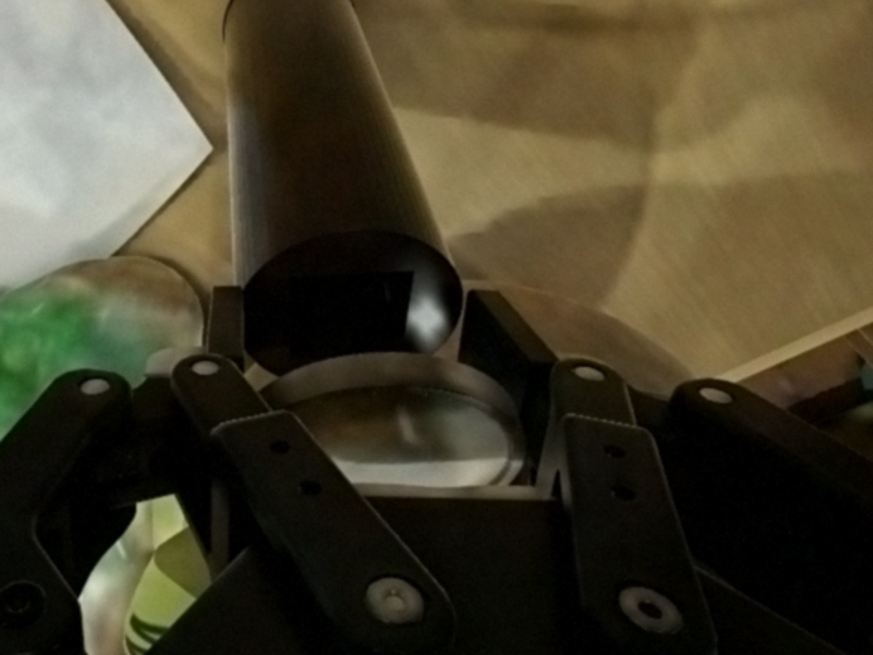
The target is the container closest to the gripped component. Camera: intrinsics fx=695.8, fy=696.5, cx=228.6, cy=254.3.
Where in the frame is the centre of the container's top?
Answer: (348, 317)
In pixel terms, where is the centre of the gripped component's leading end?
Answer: (371, 435)
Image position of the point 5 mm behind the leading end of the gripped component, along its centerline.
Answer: (374, 458)
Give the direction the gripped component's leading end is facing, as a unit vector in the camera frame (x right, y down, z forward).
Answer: [0.03, -0.71, 0.71]
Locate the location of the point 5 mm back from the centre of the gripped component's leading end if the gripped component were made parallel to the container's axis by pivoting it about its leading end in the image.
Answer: (376, 457)
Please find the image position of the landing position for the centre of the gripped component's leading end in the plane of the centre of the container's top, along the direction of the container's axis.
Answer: (347, 315)
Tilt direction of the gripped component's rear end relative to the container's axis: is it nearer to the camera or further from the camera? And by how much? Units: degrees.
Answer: 3° further
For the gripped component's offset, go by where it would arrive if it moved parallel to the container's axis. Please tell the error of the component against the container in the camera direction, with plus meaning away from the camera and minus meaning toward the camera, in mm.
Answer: -0.8 mm
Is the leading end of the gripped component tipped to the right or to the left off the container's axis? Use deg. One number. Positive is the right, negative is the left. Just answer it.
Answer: 3
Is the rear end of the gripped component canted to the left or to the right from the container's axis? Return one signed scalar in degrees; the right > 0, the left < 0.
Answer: -3
